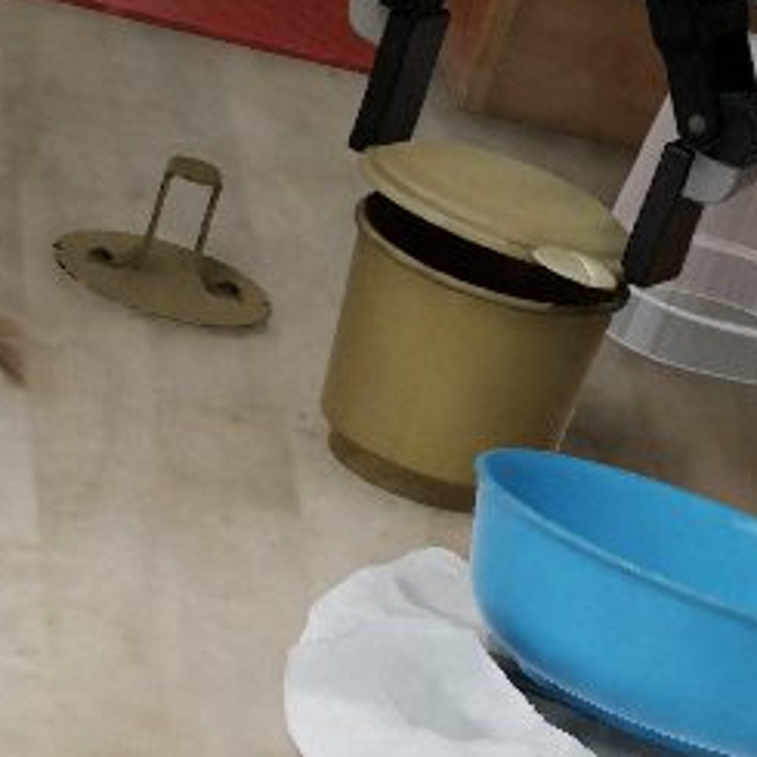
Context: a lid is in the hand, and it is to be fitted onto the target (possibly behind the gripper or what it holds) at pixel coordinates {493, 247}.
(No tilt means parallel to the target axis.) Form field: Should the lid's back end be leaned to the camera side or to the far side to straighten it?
The back end should be leaned 5° to the camera side.
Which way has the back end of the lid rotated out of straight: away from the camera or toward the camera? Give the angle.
Away from the camera, 5°
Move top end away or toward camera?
toward
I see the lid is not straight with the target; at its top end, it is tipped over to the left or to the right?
It is tipped to the right.
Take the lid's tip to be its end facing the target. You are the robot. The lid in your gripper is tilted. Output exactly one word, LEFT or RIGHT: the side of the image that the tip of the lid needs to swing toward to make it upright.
RIGHT
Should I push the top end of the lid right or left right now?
Left
